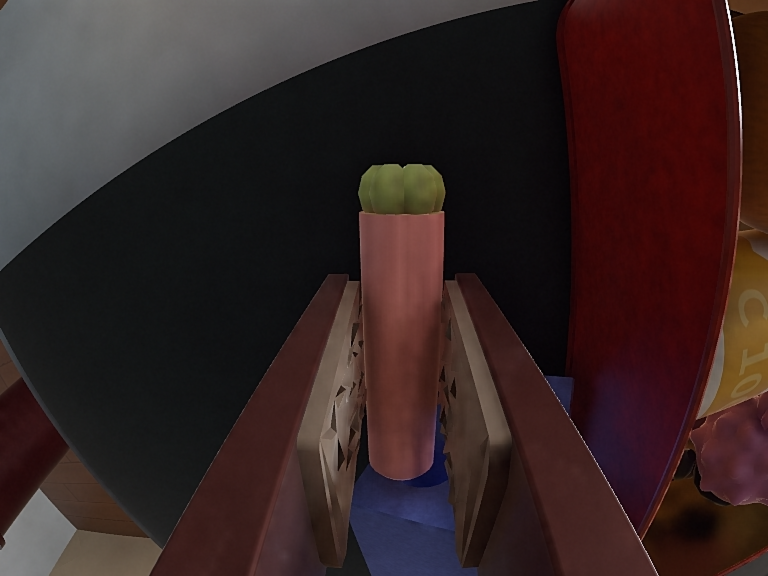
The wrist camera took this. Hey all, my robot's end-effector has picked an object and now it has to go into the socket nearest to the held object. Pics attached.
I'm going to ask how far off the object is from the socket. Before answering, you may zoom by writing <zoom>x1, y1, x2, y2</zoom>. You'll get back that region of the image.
<zoom>230, 170, 550, 490</zoom>
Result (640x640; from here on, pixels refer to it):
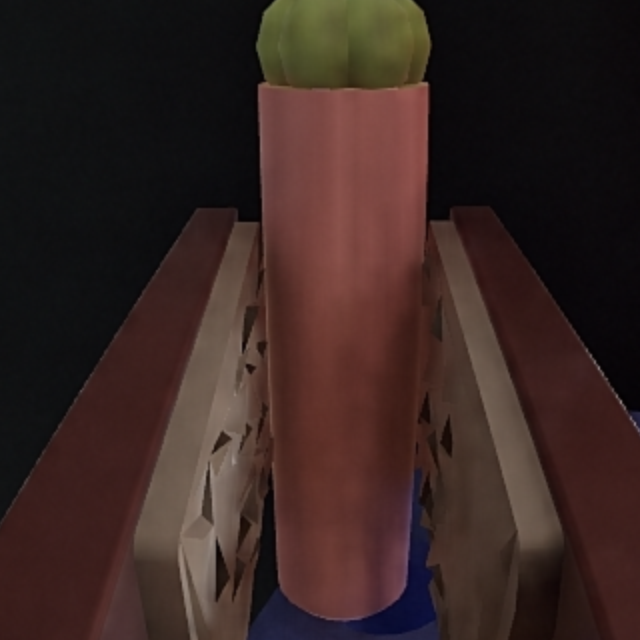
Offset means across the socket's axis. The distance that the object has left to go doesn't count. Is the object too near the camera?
Yes
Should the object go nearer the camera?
No
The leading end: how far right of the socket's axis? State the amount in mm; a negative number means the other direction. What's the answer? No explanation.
-4.8
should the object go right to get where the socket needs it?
yes
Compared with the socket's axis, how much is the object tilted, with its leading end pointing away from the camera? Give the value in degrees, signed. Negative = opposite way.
-6
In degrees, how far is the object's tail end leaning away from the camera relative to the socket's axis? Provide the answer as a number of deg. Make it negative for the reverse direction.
6
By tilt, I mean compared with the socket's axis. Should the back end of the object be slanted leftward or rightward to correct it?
It should be slanted leftward.
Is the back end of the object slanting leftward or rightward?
It slants rightward.
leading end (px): (342, 587)
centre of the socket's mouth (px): (390, 583)
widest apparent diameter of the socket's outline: 137 px
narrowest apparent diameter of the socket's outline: 96 px
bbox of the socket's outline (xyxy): [322, 537, 458, 635]
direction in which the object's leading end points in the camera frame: [0.01, 0.96, 0.26]
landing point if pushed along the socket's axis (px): (346, 604)
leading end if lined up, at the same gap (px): (387, 566)
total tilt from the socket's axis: 10 deg
